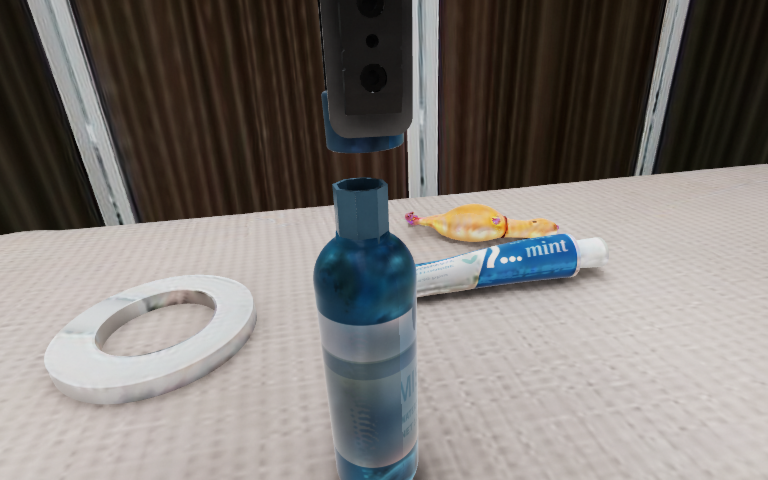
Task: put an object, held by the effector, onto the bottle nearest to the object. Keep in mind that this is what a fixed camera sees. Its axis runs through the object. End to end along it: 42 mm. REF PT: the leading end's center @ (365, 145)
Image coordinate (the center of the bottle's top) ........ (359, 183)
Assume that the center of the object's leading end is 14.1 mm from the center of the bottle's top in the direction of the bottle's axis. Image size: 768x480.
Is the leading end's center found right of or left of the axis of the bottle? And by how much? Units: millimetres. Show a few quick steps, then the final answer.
Leading end at (365, 145), bottle at (359, 183)
Gap along the axis ≈ 14.1 mm
Pushed straight on, it lands at (368, 189)
Its miss has a component of 8.3 px right
Scale that way ≈ 3.0 px/mm
Offset = 8.3 / 3.0 = 2.8 mm
Answer: Right, 2.8 mm

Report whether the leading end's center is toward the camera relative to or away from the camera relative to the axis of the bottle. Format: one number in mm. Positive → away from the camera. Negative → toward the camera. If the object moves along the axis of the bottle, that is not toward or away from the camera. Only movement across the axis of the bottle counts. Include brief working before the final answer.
Leading end at (365, 145), bottle at (359, 183)
Gap along the axis ≈ 14.1 mm
Pushed straight on, it lands at (368, 189)
Its miss has a component of 5.6 px toward the camera
Scale that way ≈ 0.83 px/mm
Offset = 5.6 / 0.83 = 6.7 mm
Answer: -6.7
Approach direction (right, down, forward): [0.04, 0.92, 0.40]
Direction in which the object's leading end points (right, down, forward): [0.05, 0.92, 0.39]
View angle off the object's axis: 80 deg
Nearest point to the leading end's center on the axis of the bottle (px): (356, 142)
